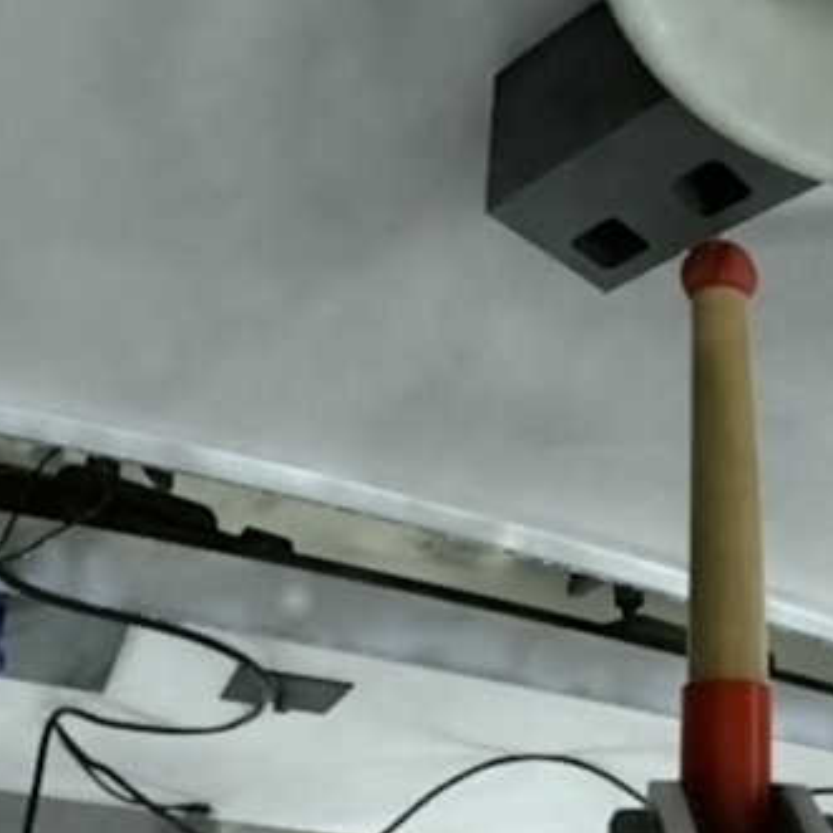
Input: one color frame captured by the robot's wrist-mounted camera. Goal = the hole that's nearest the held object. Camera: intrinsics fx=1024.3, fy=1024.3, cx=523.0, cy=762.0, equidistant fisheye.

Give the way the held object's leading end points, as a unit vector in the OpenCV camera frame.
[0.04, -0.99, 0.10]
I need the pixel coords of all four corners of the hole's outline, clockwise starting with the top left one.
[663, 186], [716, 156], [756, 193], [703, 220]
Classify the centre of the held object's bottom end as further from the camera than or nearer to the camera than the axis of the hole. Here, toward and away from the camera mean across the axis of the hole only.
further
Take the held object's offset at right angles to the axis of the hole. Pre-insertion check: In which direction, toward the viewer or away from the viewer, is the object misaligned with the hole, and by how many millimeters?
Away from the viewer, 7.5 mm
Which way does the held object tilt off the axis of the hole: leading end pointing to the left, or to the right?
right
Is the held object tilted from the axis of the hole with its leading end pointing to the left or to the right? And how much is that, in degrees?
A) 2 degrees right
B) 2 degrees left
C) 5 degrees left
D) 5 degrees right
A
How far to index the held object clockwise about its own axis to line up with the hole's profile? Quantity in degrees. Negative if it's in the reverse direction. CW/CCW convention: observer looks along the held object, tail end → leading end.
-1
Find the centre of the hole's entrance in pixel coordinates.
[710, 189]
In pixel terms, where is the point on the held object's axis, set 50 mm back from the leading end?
[725, 483]
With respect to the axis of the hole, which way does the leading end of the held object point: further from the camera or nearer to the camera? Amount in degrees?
nearer, 7 degrees
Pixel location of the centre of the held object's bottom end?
[718, 250]
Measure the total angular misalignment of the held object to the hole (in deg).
8 degrees
